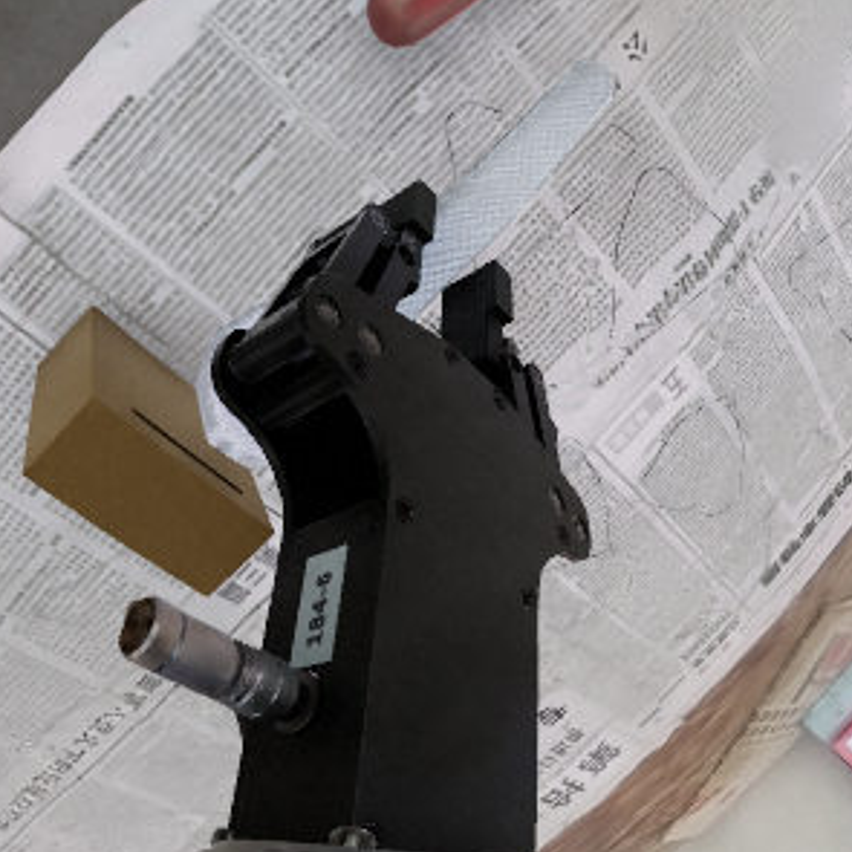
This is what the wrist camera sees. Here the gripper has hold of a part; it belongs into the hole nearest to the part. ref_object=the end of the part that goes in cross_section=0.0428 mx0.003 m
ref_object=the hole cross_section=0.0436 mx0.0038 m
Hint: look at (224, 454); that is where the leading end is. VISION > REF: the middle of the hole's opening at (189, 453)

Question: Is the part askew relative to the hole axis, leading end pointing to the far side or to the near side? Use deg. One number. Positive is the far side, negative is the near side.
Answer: 5.9

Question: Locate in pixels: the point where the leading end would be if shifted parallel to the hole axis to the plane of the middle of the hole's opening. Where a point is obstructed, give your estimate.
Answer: (202, 476)

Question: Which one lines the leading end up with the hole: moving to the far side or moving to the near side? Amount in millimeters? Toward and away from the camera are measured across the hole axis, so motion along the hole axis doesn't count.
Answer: Unclear from this view: probably between 4 mm to the far side and 17 mm to the far side. I'd look again from closer, or from another side.

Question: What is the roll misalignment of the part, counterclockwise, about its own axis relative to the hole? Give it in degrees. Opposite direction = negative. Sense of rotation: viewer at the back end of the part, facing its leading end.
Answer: -0.6

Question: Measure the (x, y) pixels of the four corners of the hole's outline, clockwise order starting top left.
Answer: (131, 406), (241, 490), (244, 496), (132, 412)

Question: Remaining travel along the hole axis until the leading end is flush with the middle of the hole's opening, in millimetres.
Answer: 9 mm
